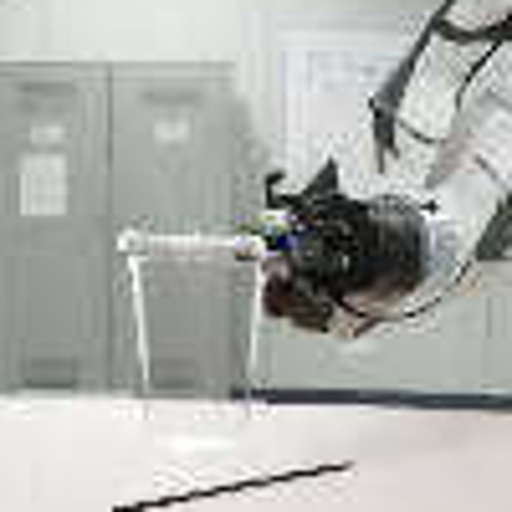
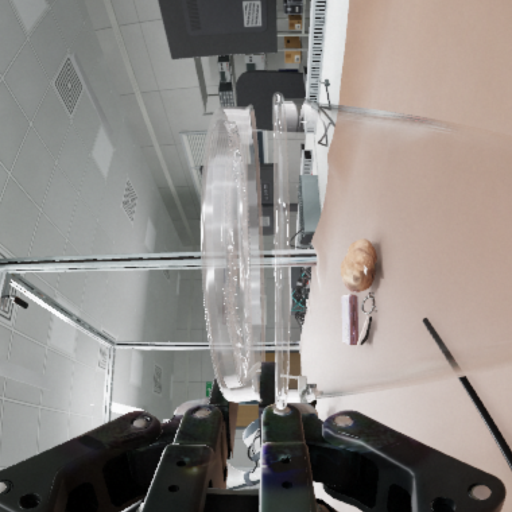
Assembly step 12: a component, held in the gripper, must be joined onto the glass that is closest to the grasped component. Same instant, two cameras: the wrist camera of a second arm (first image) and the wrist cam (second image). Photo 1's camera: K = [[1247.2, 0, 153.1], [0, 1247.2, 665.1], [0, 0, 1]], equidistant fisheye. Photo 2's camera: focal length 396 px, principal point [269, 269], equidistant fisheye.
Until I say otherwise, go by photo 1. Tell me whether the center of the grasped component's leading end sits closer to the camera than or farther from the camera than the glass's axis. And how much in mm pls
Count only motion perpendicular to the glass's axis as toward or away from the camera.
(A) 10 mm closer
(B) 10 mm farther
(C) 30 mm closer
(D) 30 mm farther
A
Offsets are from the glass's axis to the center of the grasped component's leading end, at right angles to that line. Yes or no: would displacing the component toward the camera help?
No
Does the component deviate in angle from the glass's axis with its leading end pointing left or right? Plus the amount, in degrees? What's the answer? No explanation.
Left, 0.9°
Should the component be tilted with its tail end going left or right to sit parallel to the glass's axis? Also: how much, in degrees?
Left, 0.9°
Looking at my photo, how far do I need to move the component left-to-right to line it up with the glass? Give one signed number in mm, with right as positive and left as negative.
+5 mm
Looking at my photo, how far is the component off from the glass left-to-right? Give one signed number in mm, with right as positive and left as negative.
-5 mm
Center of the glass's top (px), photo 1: [198, 257]
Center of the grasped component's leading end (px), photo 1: [191, 251]
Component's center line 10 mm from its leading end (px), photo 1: [191, 237]
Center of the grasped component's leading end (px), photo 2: [259, 253]
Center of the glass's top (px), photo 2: [273, 251]
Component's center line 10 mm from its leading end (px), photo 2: [231, 254]
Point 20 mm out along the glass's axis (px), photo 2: [211, 253]
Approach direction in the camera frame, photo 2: [1.00, -0.02, -0.01]
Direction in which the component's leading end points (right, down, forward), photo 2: [1.00, -0.04, -0.02]
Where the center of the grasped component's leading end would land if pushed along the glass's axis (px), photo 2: [273, 252]
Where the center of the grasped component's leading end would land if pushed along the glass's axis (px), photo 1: [191, 257]
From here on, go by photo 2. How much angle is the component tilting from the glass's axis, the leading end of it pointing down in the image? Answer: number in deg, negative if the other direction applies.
-1.1
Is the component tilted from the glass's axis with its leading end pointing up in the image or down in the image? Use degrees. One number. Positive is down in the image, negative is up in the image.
-1.1
